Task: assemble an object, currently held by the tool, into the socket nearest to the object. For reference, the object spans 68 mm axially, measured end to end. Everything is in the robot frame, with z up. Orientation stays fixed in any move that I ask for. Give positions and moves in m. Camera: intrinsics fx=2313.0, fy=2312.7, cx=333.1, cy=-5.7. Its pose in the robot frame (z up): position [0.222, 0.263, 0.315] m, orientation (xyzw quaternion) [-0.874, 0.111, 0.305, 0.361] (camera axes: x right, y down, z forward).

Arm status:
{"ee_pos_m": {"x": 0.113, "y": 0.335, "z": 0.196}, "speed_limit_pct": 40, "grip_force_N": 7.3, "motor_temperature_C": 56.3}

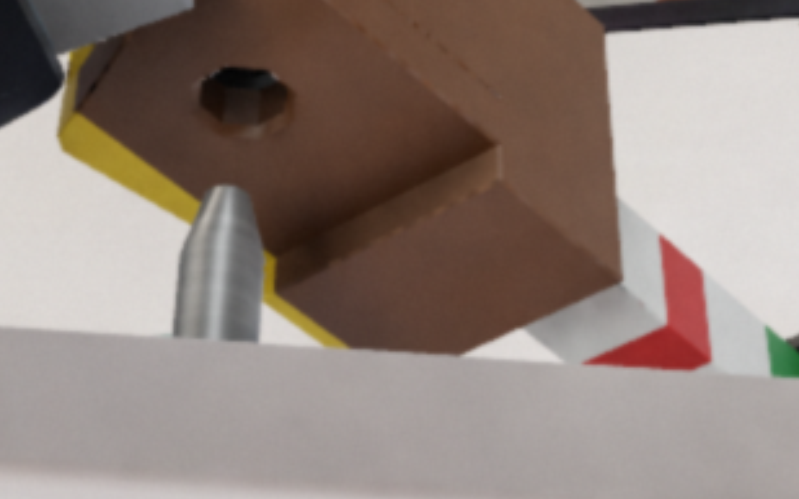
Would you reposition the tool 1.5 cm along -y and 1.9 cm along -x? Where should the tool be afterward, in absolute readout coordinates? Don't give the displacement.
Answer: {"x": 0.094, "y": 0.320, "z": 0.196}
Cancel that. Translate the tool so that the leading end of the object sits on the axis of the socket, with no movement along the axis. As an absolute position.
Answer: {"x": 0.114, "y": 0.335, "z": 0.196}
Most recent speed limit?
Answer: 40%
